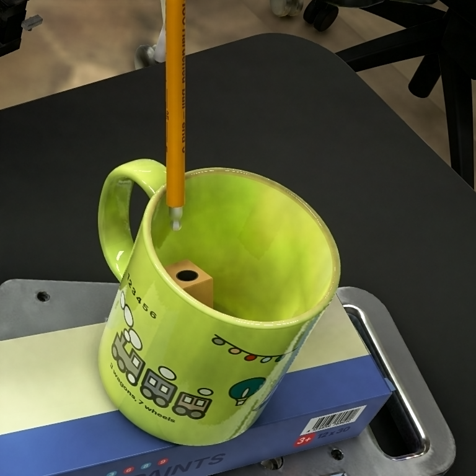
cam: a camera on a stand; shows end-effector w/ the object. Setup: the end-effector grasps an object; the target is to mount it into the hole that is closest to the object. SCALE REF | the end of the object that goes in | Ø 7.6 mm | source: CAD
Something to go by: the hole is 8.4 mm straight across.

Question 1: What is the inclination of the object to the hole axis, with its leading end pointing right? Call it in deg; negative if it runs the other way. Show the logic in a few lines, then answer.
Leading end at (175, 229)
50 mm back along its center line: (175, 114)
If it were straight, that would be at (172, 118)
The difference has a component of 2.7 px right
At about 2.51 px/mm, that's 2.7 / 2.51 = 1.1 mm
Its rear end leans asin(1.1 / 50) = 1° that way, so its leading end points left
Answer: -1
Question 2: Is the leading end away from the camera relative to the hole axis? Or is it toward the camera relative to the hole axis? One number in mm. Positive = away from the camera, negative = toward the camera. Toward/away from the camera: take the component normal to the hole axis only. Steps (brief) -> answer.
Leading end at (175, 229), hole at (187, 275)
Gap along the axis ≈ 21.1 mm
Pushed straight in, it lands at (176, 272)
Its miss has a component of 3.1 px away from the camera
Scale that way ≈ 1.19 px/mm
Offset = 3.1 / 1.19 = 2.6 mm
Answer: 2.6
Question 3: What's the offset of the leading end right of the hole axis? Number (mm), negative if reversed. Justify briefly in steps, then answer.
Leading end at (175, 229), hole at (187, 275)
Gap along the axis ≈ 21.1 mm
Pushed straight in, it lands at (176, 272)
Its miss has a component of 10.3 px left
Scale that way ≈ 2.34 px/mm
Offset = 10.3 / 2.34 = 4.4 mm
Answer: -4.4
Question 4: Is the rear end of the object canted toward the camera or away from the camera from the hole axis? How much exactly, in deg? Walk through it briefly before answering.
If it were straight, the object would be seen about 62° from end-on
It's seen about 68° from end-on
Its rear end leans 68 - 62 = 6° away from the camera, so its leading end points toward the camera
Answer: 6° away
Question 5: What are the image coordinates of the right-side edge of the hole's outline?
(197, 275)
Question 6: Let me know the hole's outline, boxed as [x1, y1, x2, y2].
[177, 270, 197, 280]
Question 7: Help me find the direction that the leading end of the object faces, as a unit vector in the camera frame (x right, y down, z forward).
[-0.02, 0.92, 0.39]
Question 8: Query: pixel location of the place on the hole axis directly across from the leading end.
(186, 232)
